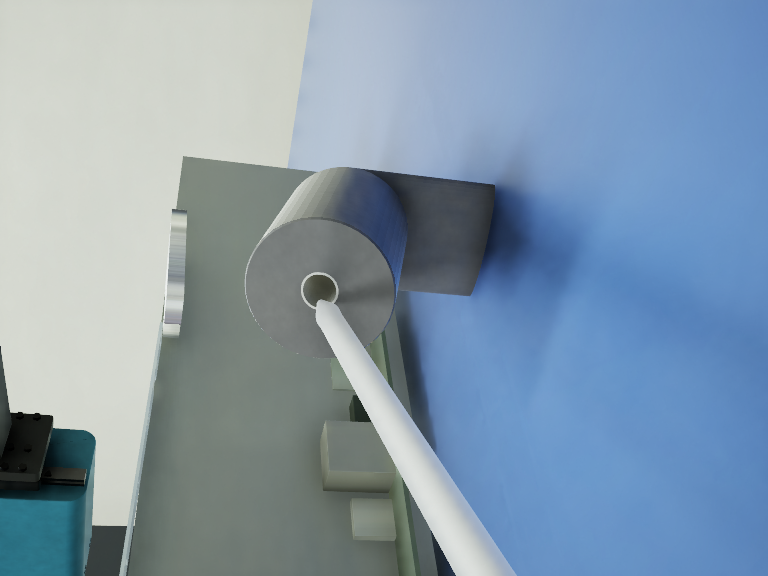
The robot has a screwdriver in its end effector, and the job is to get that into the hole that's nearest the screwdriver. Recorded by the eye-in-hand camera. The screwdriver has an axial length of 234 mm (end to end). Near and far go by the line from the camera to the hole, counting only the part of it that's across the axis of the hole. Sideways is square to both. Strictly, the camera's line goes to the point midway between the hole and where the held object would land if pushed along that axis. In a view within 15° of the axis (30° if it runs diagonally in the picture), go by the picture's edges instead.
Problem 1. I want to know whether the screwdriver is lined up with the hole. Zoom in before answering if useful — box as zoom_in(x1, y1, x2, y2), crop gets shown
zoom_in(230, 250, 360, 380)
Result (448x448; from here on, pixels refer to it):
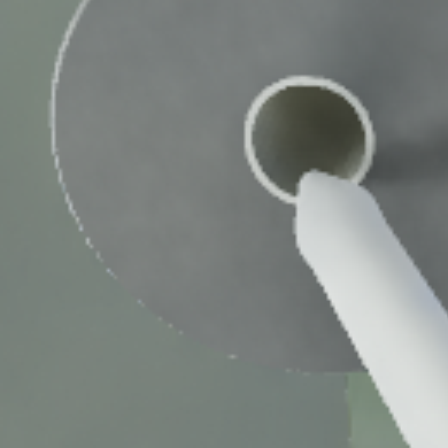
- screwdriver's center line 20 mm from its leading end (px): (359, 273)
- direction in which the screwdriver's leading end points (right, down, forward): [-0.22, -0.25, 0.94]
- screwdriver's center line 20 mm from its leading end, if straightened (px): (262, 314)
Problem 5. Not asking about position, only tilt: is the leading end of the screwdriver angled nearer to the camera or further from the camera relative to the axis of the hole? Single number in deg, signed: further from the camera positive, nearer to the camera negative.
14
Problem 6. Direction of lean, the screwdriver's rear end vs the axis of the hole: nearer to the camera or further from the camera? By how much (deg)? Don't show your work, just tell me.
14° nearer
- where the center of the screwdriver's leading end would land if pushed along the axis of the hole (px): (318, 171)
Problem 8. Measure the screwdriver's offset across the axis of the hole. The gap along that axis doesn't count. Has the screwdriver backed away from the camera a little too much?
Yes
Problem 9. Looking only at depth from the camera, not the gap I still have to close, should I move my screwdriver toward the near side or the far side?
Toward the near side.
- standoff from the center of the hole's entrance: 2.4 mm
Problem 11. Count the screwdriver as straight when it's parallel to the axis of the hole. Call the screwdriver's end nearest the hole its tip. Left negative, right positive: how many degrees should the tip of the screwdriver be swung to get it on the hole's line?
13°
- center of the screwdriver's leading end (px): (313, 185)
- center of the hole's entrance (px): (308, 142)
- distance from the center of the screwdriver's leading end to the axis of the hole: 2.2 mm
